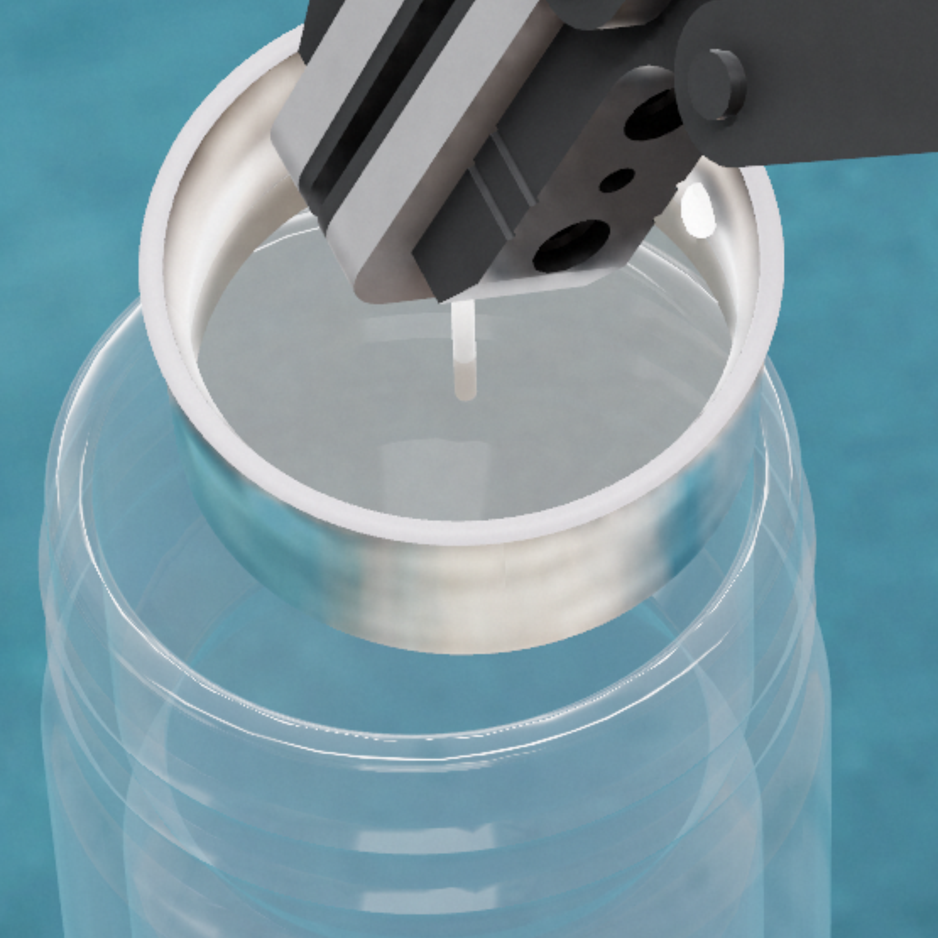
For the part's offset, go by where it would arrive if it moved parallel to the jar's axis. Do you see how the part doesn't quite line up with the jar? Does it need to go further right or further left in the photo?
It needs to go further left.

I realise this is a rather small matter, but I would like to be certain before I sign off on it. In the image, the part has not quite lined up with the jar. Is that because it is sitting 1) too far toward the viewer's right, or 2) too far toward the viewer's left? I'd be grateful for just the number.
1

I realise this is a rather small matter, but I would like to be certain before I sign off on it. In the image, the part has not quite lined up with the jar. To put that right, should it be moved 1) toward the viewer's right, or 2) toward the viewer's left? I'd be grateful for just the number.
2

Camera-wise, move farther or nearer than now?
Nearer

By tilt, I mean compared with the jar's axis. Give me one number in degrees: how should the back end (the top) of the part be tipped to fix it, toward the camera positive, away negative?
-11°

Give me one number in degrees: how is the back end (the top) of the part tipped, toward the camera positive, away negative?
+11°

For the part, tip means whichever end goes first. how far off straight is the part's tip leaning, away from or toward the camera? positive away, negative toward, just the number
+11°
